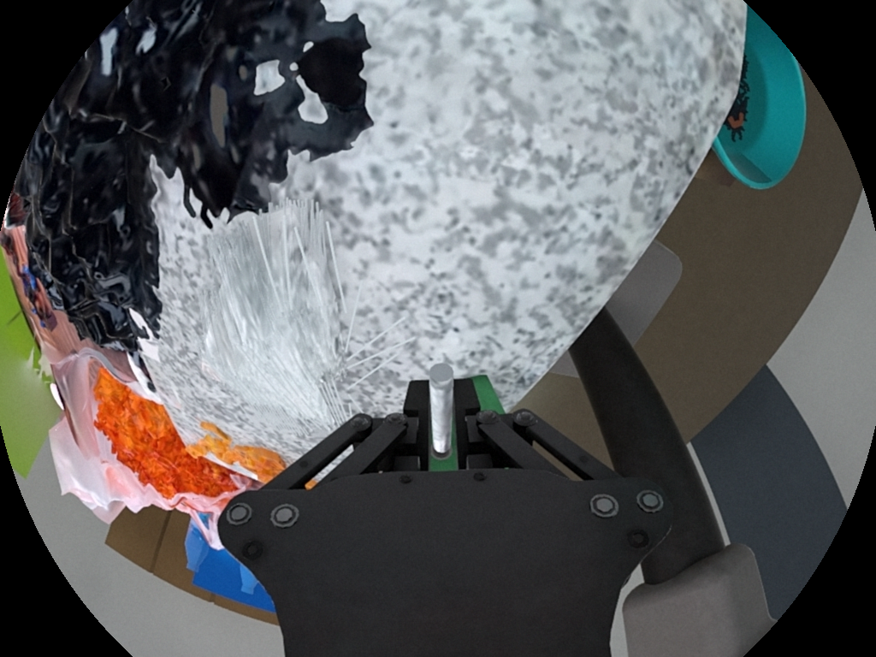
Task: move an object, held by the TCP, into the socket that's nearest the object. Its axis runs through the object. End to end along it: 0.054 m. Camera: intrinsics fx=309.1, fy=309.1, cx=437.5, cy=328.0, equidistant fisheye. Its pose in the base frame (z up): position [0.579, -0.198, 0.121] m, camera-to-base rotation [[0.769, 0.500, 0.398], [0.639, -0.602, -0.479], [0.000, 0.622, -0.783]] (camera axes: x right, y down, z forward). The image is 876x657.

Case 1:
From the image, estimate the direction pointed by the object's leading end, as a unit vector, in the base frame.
[0.65, -0.76, -0.08]

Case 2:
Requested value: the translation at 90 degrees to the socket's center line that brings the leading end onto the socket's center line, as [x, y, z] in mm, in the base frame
[-0.3, -0.3, -2.1]

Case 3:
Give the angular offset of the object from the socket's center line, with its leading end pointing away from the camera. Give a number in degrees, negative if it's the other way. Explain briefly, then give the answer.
If it were straight, the object would be seen about 30° from end-on
It's seen about 25° from end-on
Its back end leans 30 - 25 = 5° towards the camera, so its leading end points away from the camera
Answer: 5

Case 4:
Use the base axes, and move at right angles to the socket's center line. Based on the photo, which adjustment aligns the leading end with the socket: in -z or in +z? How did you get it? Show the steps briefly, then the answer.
Move right ≈ -0.4 mm, along [0.76, 0.65, 0.00]
Move away from the camera ≈ 2.1 mm, along [0.00, 0.00, -1.00]
z: -0.4 × 0.0 + 2.1 × -1.0 = -2.1 mm
Answer: -z

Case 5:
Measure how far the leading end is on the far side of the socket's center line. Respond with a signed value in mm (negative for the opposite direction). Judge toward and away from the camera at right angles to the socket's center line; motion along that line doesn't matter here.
-2.1

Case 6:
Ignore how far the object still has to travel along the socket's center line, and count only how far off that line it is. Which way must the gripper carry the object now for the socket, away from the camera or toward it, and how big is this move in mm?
Away from the camera, 2.1 mm.

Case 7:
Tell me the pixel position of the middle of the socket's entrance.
[441, 450]

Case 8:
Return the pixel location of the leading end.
[442, 444]

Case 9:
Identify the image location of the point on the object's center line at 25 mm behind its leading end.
[441, 418]

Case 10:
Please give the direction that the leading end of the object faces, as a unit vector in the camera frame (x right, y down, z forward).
[0.01, 0.73, 0.68]

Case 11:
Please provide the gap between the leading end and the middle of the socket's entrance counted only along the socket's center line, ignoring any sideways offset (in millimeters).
9.0 mm

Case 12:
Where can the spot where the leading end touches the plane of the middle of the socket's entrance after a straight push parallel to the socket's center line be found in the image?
[442, 453]

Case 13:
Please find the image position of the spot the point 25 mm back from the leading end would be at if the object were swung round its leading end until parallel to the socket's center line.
[441, 414]
